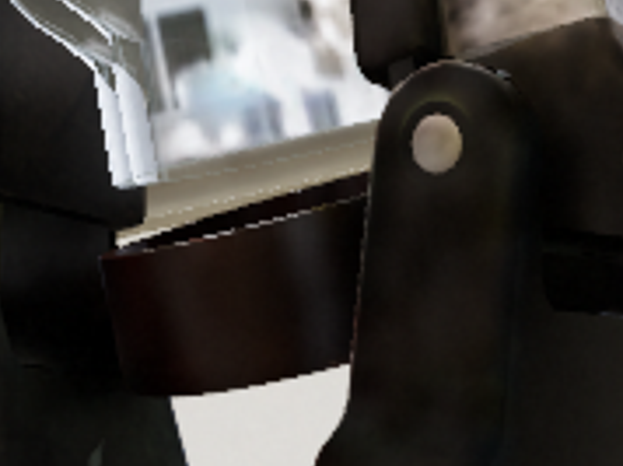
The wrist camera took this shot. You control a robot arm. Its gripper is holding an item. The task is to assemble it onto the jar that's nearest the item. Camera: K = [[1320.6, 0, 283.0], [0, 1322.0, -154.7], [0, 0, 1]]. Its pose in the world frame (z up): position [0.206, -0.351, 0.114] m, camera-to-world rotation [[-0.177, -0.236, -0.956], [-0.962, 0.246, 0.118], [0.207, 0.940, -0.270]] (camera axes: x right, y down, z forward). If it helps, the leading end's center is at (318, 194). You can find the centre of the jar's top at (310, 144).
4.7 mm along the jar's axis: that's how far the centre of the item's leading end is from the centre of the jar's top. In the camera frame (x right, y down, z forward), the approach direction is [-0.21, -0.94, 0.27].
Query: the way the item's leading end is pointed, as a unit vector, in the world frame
[0.07, 0.04, -1.00]
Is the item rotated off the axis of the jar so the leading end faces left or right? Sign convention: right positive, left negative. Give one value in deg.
-3
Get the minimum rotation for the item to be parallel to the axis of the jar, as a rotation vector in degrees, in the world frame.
[-2, 4, 0]
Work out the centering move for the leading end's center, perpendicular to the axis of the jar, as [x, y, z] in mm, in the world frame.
[1.6, -0.4, 0.0]
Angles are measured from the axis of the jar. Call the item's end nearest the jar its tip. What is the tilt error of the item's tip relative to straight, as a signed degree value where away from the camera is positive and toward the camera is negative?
-4°
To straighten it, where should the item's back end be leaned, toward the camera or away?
It should be leaned toward the camera.
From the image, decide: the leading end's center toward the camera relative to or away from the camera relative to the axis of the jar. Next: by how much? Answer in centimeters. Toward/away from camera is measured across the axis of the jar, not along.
Hard to tell from this view: somewhere between 1.7 cm toward and 0.9 cm away. I'd look again from closer, or from another side.
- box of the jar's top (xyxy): [114, 99, 504, 187]
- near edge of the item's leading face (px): (322, 207)
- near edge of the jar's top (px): (307, 132)
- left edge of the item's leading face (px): (100, 255)
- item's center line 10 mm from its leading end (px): (346, 298)
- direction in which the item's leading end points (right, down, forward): [-0.26, -0.94, 0.20]
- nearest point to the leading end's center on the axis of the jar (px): (320, 193)
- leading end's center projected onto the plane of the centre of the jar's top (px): (308, 146)
